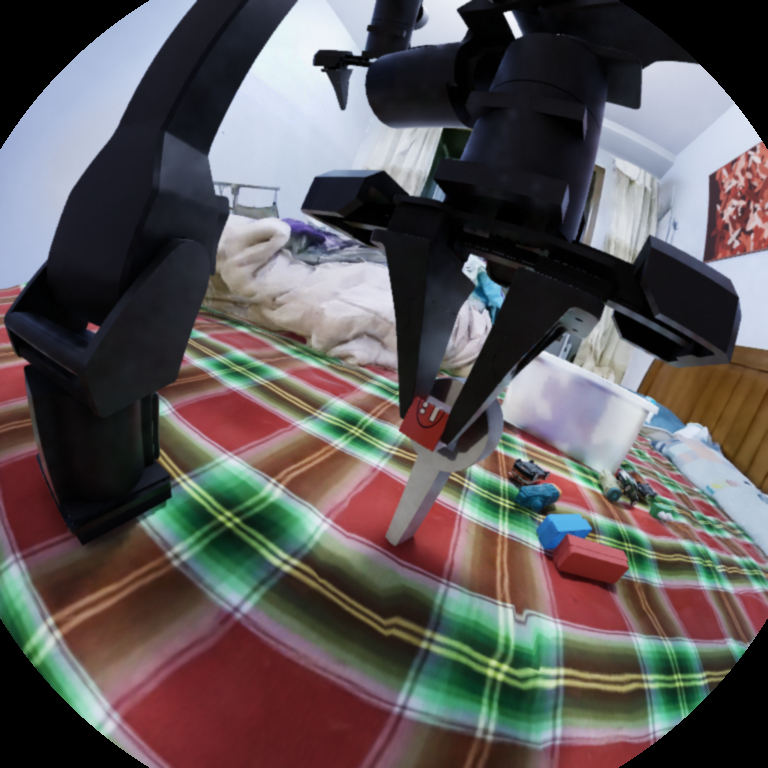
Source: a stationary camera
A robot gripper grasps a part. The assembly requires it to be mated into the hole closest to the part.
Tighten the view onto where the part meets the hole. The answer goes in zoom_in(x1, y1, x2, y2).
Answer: zoom_in(380, 370, 490, 480)
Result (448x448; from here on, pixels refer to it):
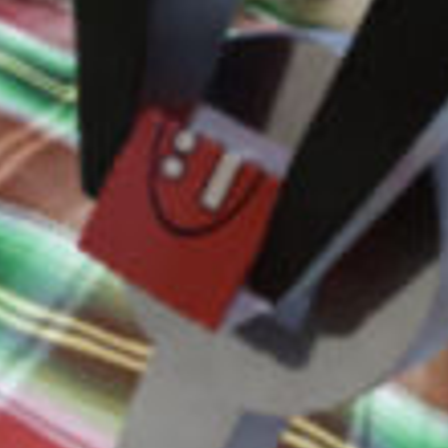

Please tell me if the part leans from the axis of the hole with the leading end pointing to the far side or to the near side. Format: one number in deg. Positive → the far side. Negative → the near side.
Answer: 12

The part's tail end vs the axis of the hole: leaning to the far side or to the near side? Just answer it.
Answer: near side

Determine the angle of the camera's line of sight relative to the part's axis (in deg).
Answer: 20

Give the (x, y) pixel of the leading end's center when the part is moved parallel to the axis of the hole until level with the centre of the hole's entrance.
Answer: [259, 202]

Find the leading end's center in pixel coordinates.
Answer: [237, 207]

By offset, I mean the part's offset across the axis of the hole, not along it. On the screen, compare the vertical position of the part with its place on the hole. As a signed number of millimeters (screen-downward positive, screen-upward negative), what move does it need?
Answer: +3.0 mm

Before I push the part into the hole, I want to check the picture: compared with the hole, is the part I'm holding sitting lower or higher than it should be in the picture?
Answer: higher

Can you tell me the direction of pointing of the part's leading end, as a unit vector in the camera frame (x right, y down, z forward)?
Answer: [0.50, 0.04, 0.87]

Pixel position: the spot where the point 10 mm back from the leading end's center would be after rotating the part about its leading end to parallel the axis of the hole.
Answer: [187, 217]

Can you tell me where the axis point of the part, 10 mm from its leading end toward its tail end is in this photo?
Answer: [204, 213]

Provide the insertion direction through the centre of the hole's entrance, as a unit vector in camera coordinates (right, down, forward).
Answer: [0.67, -0.02, 0.75]

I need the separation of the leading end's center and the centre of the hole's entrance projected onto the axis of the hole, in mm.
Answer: 4.8

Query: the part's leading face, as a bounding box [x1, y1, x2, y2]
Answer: [141, 103, 338, 311]
